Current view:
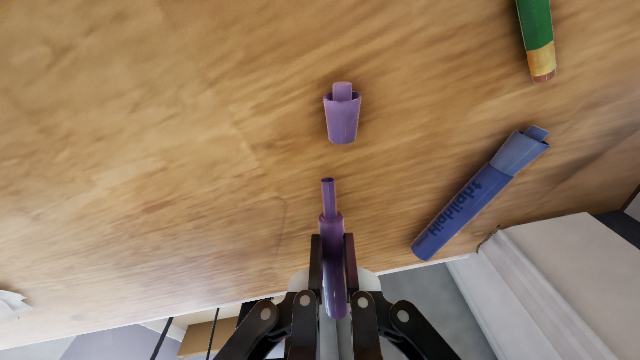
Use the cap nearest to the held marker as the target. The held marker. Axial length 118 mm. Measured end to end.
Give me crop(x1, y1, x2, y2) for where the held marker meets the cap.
crop(260, 130, 370, 240)
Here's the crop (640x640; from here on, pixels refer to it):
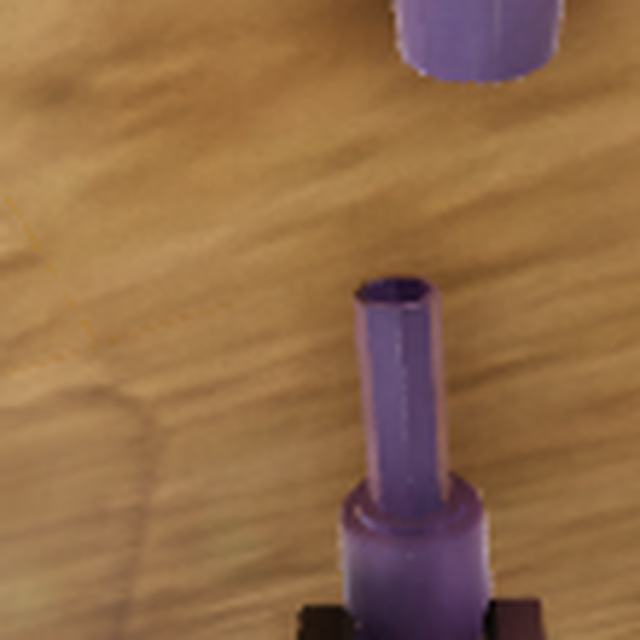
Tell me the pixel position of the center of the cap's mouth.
(478, 47)
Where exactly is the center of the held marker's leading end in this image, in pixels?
(396, 291)
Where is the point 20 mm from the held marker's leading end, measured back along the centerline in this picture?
(407, 455)
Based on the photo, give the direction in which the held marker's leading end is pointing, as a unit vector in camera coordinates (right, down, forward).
[-0.08, -0.91, -0.41]
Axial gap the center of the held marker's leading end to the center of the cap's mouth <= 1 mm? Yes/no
no
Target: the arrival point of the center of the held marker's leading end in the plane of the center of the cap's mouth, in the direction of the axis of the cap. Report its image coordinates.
(384, 78)
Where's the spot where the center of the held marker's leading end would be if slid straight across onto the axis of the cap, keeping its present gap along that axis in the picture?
(478, 257)
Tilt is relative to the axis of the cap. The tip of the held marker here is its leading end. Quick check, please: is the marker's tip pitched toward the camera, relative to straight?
No
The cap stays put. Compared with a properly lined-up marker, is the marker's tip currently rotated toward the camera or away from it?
The tip is rotated 13° away from the camera.
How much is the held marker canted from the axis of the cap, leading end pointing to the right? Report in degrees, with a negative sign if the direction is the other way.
-1
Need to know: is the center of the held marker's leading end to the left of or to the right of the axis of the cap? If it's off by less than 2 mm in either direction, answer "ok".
left
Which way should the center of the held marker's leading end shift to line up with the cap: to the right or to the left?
right
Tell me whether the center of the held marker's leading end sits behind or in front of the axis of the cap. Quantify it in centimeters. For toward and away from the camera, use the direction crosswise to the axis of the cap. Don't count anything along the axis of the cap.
in front, 0.55 cm
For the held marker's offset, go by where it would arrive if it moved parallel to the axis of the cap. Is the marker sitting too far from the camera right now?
No
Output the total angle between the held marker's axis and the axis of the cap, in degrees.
13°
